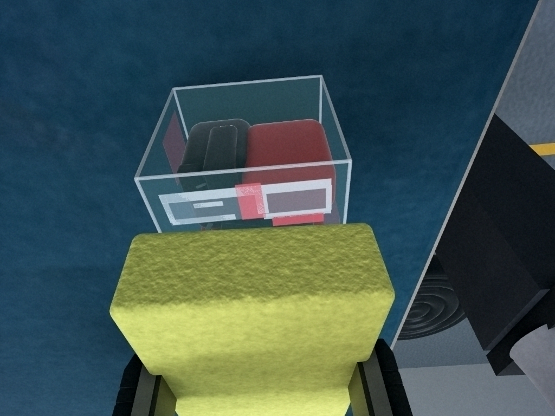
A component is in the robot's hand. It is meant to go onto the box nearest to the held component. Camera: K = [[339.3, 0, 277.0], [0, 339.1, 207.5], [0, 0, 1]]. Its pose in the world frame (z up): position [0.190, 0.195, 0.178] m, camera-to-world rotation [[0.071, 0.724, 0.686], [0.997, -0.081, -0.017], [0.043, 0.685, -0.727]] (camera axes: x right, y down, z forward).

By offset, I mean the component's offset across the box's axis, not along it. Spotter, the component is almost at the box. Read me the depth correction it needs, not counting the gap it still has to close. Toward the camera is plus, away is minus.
-5.3 mm
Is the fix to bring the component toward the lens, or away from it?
Away from the lens, 5.3 mm.
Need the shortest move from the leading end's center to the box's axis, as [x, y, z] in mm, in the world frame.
[5.2, -1.4, 0.0]
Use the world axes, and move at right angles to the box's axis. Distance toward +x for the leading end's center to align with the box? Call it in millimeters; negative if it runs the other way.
+5.2
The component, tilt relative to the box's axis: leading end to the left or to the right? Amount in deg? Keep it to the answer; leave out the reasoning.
1° left
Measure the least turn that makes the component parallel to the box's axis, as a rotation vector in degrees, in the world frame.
[1, 0, 0]
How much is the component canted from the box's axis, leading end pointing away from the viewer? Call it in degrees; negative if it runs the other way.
0
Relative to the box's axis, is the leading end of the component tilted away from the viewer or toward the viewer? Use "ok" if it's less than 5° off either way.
ok
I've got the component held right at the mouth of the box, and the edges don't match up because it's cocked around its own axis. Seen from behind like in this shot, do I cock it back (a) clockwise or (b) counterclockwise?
b
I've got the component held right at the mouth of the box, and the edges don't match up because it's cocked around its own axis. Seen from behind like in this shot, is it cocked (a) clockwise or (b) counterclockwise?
a
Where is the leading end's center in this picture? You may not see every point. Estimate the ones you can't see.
[260, 310]
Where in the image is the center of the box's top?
[258, 259]
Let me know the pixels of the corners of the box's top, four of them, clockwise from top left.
[130, 178], [354, 159], [338, 311], [198, 321]
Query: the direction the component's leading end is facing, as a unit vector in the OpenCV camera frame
[-0.06, -0.69, 0.73]
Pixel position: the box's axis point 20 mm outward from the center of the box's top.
[258, 297]
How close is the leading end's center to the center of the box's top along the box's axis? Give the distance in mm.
29.3 mm
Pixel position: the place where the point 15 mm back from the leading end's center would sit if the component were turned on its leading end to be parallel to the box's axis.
[260, 348]
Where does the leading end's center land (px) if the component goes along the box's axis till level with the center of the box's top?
[259, 252]
